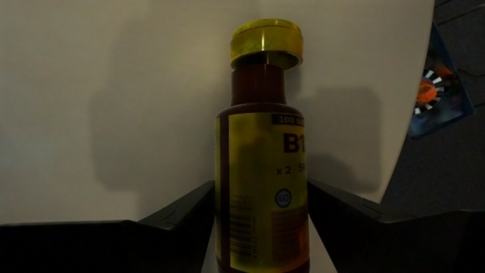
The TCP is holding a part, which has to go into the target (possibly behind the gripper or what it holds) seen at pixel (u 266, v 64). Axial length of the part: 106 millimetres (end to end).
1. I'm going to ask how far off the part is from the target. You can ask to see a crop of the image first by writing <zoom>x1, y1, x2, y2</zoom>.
<zoom>160, 0, 430, 270</zoom>
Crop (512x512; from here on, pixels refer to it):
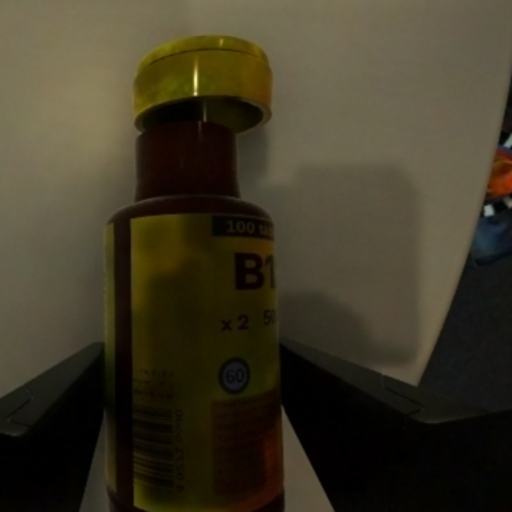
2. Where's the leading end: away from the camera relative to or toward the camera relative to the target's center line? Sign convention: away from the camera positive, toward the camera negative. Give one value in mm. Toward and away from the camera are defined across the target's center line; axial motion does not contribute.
+3
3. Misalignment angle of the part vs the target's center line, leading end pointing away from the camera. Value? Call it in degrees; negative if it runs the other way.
+7
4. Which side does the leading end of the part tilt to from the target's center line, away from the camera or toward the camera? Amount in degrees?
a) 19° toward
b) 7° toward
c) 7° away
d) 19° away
c
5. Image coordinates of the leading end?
(185, 144)
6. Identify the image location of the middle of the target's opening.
(201, 122)
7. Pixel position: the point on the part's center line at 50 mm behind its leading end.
(189, 308)
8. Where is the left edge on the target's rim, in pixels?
(142, 126)
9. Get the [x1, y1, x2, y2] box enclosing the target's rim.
[142, 98, 263, 139]
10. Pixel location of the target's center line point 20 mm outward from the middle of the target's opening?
(202, 191)
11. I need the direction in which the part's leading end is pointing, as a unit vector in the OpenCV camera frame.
[-0.02, -1.00, 0.07]
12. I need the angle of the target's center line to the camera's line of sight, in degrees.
72°
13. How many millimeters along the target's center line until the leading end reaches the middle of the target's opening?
5 mm
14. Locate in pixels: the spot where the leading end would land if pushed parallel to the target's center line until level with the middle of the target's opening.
(185, 127)
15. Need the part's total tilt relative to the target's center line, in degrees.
7°
